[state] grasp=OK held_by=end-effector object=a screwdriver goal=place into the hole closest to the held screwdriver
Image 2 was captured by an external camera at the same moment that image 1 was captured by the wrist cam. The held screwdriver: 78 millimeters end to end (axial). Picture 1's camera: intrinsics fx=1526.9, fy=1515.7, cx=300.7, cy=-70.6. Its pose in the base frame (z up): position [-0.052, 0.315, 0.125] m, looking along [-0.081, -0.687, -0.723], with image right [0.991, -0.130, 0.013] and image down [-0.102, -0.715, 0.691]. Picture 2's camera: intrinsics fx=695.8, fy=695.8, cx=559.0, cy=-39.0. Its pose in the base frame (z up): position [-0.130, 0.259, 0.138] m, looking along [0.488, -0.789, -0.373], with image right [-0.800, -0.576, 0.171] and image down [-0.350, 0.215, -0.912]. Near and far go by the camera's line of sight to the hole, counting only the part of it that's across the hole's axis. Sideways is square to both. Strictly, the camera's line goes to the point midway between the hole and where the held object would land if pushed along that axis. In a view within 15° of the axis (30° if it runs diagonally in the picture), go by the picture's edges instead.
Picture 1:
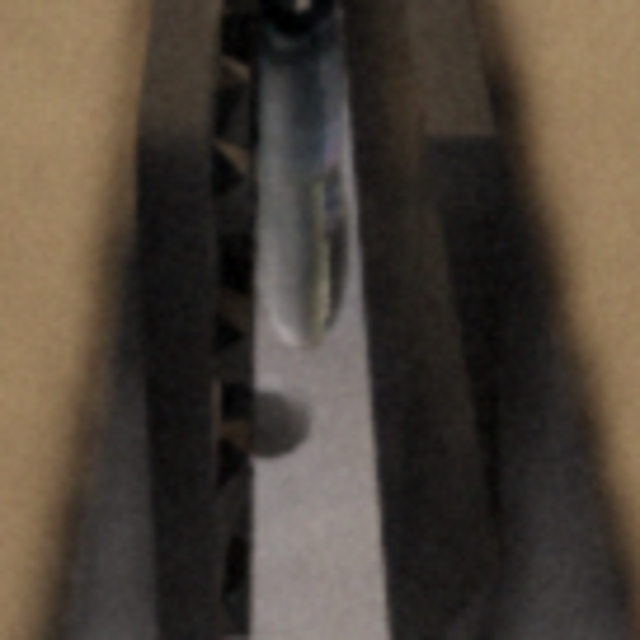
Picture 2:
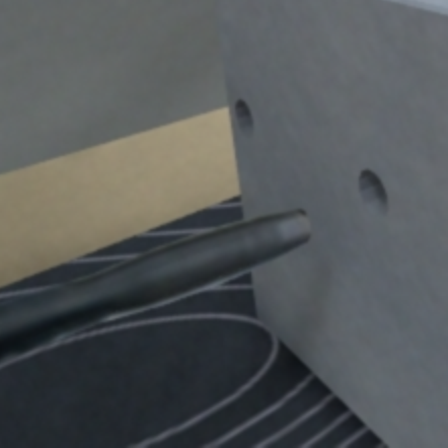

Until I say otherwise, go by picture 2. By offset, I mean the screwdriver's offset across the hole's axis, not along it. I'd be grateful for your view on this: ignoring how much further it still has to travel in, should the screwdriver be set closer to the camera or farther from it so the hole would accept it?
closer

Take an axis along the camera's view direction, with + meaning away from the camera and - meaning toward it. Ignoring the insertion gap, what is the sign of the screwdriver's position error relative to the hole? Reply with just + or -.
+

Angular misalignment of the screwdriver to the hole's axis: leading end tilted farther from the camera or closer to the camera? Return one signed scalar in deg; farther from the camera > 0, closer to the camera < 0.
6

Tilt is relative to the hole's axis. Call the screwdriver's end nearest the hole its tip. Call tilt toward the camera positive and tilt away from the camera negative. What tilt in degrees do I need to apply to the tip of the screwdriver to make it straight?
+6°

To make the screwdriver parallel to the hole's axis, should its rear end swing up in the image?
no

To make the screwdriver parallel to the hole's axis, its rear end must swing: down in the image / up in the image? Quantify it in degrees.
down, 6°

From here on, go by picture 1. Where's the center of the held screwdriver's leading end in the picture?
(304, 319)

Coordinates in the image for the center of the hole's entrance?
(266, 415)

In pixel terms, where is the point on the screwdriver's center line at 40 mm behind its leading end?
(303, 48)

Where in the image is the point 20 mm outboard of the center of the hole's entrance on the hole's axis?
(260, 281)

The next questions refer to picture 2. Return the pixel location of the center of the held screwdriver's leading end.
(301, 225)

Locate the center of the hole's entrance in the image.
(373, 194)

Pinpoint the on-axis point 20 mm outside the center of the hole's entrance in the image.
(240, 257)

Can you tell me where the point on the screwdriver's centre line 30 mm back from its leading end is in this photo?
(54, 312)

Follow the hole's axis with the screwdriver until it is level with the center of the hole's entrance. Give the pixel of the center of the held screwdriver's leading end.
(360, 198)

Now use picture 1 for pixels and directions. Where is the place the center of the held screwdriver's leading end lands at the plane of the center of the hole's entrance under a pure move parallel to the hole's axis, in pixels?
(304, 381)

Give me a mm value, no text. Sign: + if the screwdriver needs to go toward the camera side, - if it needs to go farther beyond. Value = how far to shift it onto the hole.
3.0

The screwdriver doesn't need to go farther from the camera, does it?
No, it doesn't.

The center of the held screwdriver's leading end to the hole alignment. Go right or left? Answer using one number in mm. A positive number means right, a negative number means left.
-3.3

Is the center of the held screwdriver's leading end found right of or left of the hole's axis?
right
